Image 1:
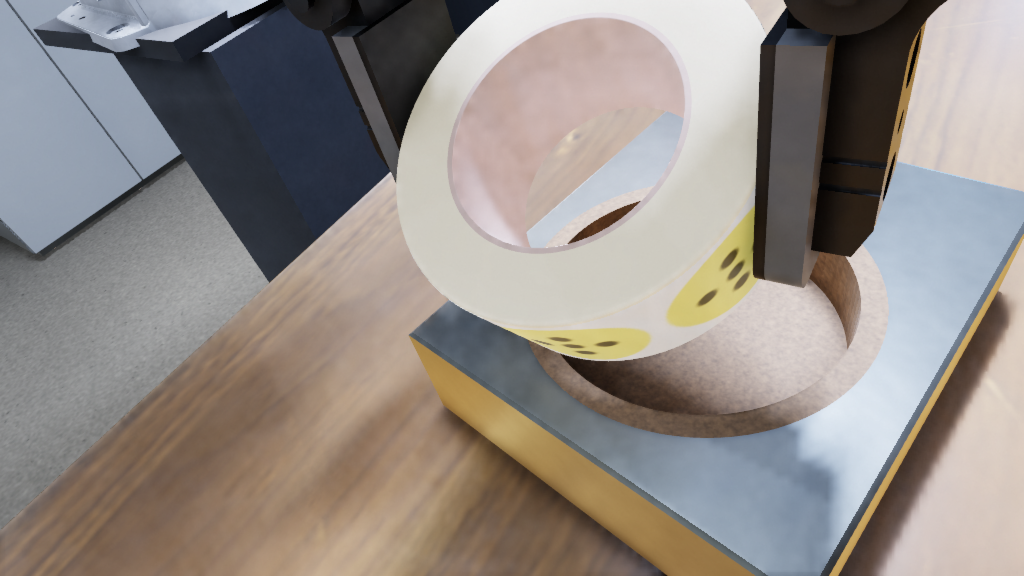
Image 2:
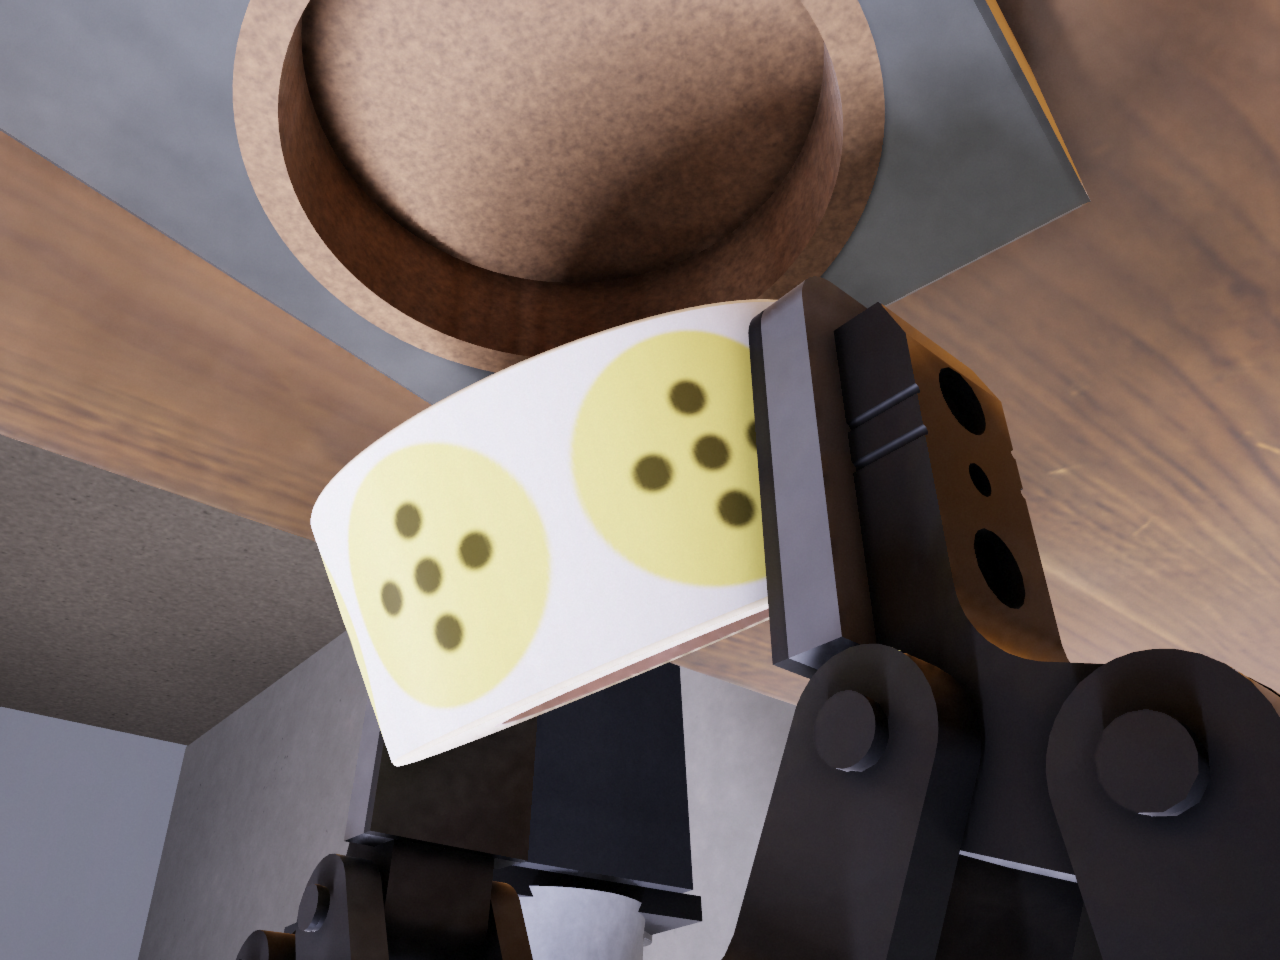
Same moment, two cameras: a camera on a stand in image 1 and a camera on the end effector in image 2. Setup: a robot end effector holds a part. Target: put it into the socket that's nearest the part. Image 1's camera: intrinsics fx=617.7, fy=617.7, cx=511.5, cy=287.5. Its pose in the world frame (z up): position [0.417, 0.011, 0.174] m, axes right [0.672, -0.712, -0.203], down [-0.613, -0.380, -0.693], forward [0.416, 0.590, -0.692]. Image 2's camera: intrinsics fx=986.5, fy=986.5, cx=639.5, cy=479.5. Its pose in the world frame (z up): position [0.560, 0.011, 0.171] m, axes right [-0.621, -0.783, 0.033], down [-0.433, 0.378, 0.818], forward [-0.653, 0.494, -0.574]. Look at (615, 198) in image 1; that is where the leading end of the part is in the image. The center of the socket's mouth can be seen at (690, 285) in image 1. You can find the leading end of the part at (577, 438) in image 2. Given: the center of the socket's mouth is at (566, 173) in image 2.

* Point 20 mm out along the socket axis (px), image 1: (690, 217)
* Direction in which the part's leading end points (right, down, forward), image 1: [0.47, 0.28, 0.84]
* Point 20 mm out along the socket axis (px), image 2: (564, 287)
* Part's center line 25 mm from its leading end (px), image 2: (657, 635)
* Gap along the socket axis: 30.0 mm
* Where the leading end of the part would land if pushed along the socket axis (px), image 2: (578, 264)
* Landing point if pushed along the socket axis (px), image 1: (627, 303)

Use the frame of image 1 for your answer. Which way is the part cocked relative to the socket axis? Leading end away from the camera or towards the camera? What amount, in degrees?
Away, 26 degrees

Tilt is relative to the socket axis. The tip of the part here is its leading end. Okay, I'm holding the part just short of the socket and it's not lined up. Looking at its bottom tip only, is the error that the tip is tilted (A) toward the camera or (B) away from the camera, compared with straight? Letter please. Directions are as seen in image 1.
B

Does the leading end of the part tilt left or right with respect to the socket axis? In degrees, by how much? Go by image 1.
Right, 14 degrees

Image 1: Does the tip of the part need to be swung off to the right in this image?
No.

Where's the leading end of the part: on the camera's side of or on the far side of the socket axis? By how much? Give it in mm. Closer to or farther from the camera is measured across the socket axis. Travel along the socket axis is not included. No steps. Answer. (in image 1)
Camera's side, 4.6 mm

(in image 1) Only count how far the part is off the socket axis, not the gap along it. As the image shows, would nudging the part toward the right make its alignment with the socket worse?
No

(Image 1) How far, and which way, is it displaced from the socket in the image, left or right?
14.1 mm left
